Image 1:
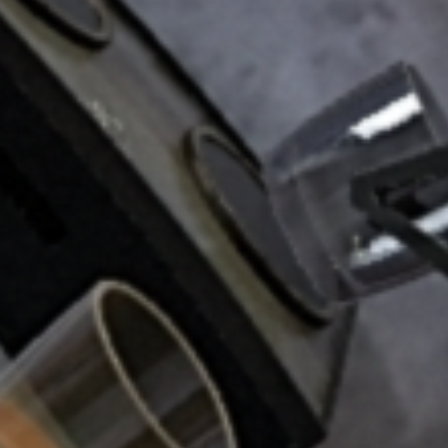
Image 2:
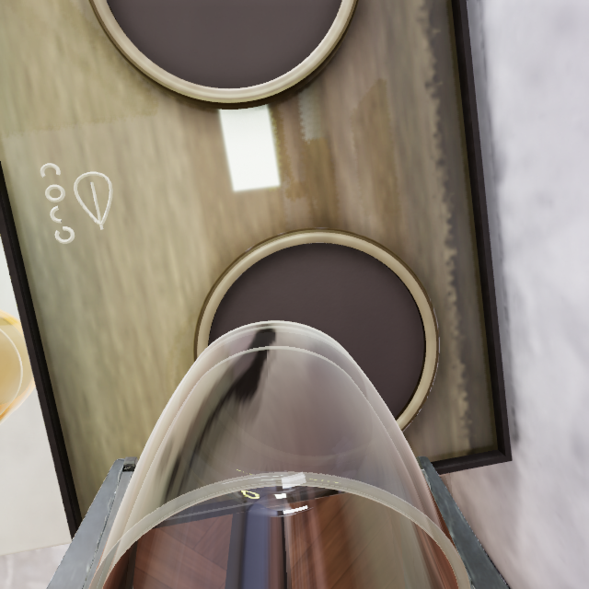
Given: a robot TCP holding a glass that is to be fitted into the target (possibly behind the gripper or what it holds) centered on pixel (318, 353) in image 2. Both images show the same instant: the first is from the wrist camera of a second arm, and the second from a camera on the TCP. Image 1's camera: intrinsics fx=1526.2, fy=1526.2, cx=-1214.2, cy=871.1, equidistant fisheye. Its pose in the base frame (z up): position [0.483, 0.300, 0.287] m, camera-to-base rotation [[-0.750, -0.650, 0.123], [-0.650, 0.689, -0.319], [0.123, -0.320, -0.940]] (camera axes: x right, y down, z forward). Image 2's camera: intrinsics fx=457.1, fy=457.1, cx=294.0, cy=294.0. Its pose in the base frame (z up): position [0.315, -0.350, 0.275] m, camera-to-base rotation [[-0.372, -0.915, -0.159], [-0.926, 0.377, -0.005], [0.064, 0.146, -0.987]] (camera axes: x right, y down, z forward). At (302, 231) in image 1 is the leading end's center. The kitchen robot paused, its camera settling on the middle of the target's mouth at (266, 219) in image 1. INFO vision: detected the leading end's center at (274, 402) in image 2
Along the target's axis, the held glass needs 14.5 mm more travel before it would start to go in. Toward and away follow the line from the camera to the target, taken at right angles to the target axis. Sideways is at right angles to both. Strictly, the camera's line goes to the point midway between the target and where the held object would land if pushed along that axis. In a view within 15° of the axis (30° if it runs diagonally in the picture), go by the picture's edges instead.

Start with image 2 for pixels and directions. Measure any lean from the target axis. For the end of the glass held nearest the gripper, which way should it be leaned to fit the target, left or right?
right

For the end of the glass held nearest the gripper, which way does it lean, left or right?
left

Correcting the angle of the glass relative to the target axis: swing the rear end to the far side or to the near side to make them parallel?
near side

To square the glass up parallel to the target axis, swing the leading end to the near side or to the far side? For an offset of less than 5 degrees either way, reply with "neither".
far side

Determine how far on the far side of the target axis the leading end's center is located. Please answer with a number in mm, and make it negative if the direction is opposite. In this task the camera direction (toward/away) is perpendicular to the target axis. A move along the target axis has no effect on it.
9.2

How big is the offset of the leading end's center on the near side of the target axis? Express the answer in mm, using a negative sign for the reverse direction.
-9.2
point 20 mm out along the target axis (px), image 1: (298, 191)
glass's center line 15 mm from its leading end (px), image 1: (330, 216)
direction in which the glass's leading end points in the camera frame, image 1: [-0.19, 0.16, 0.97]
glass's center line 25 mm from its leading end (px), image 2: (276, 448)
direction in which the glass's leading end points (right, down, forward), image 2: [-0.06, -0.32, 0.95]
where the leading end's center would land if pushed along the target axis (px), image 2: (273, 388)
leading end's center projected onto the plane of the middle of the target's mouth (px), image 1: (278, 251)
